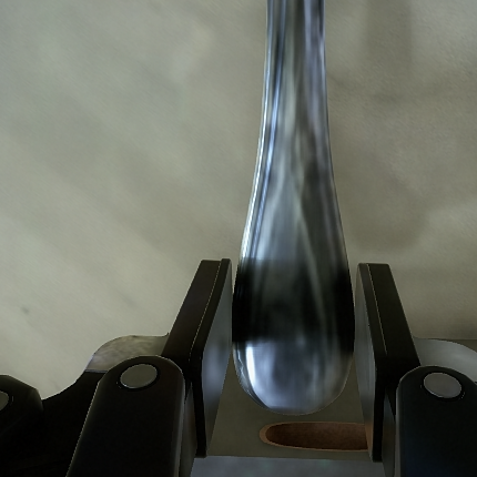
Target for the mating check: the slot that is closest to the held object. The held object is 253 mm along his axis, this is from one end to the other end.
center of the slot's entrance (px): [332, 435]
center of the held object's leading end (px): [291, 413]
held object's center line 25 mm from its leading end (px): [292, 310]
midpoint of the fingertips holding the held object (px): [293, 299]
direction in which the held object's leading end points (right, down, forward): [-0.01, 0.99, 0.13]
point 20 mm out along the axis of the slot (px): [333, 357]
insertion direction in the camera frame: [0.00, 0.98, 0.17]
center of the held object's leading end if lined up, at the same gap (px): [333, 410]
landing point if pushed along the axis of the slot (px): [291, 439]
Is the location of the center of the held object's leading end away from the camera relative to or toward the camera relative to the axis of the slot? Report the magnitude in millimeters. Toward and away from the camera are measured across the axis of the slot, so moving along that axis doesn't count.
2.0 mm toward
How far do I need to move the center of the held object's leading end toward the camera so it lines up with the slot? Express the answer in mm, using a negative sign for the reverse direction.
-2.0
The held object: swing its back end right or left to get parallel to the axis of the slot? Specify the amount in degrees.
1° left
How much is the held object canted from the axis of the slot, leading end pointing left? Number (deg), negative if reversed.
+1
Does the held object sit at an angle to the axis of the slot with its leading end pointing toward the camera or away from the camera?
toward
